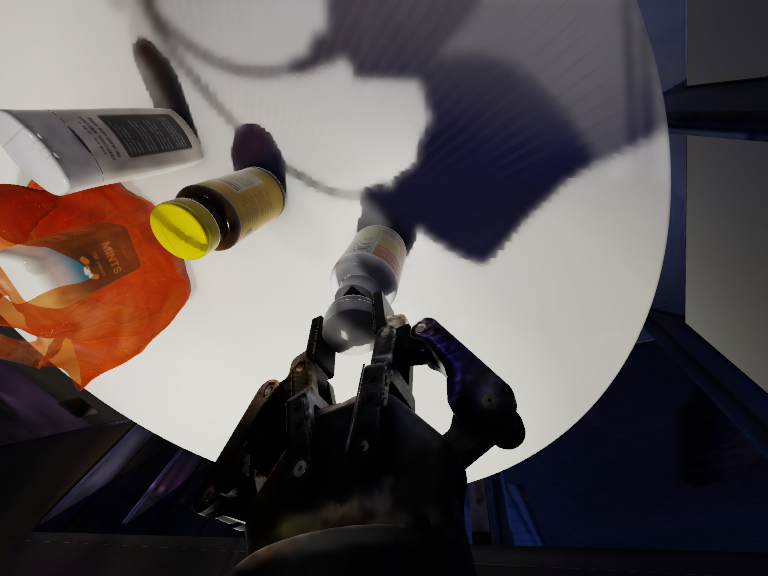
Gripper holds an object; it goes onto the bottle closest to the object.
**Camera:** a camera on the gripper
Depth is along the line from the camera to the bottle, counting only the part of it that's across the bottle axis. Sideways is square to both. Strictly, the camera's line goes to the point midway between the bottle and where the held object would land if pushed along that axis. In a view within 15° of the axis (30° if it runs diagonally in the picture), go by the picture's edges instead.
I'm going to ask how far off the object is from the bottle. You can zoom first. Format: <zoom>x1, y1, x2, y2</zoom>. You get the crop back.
<zoom>320, 260, 420, 360</zoom>
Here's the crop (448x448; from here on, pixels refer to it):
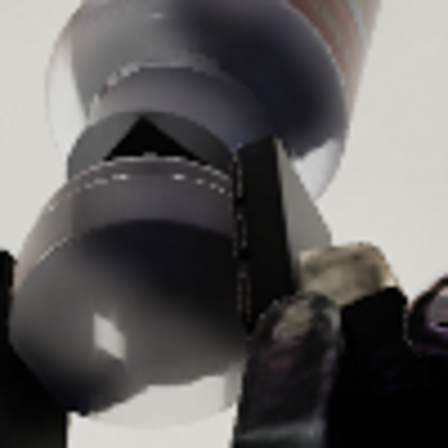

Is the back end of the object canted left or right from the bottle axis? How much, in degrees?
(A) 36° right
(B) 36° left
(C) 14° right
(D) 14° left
C

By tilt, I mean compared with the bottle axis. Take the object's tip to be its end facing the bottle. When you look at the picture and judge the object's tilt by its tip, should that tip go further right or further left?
The tip should go further right.

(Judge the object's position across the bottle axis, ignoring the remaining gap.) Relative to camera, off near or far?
Near

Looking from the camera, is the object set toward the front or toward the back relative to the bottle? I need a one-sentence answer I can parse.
It is set toward the front.

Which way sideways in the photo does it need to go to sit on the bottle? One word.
left
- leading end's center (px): (150, 255)
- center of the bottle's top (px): (158, 192)
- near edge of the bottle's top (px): (190, 119)
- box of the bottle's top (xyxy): [64, 109, 253, 270]
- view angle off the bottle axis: 38°
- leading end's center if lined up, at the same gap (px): (125, 265)
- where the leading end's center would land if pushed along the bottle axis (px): (182, 182)
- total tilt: 15°
